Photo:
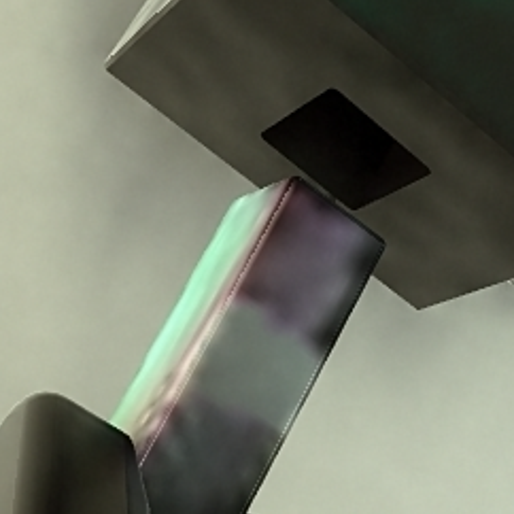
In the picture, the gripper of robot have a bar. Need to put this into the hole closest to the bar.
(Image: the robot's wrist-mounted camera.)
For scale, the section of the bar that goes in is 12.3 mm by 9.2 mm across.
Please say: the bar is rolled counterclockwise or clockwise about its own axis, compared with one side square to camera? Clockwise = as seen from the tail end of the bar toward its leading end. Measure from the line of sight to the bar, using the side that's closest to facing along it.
Clockwise
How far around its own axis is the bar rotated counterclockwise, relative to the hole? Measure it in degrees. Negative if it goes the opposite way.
-1
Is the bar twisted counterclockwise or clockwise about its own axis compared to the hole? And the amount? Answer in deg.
1° clockwise
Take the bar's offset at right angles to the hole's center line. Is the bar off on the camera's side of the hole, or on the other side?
the camera's side
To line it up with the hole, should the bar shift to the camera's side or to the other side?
the other side
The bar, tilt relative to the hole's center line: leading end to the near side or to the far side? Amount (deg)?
6° to the near side
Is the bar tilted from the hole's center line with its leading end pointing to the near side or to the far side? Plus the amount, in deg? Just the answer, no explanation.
6° to the near side
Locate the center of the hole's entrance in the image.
(343, 153)
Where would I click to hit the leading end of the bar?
(310, 218)
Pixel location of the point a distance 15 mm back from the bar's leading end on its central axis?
(218, 385)
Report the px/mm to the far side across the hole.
6.0
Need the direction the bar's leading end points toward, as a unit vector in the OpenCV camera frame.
[0.43, -0.86, 0.28]
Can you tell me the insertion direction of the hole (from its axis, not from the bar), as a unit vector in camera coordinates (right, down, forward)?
[0.42, -0.82, 0.38]
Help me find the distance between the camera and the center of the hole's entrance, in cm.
12.1 cm
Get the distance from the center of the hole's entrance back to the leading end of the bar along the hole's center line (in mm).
9
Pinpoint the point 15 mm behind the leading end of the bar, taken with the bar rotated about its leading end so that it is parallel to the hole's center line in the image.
(218, 378)
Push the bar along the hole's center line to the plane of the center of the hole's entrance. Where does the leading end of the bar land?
(359, 133)
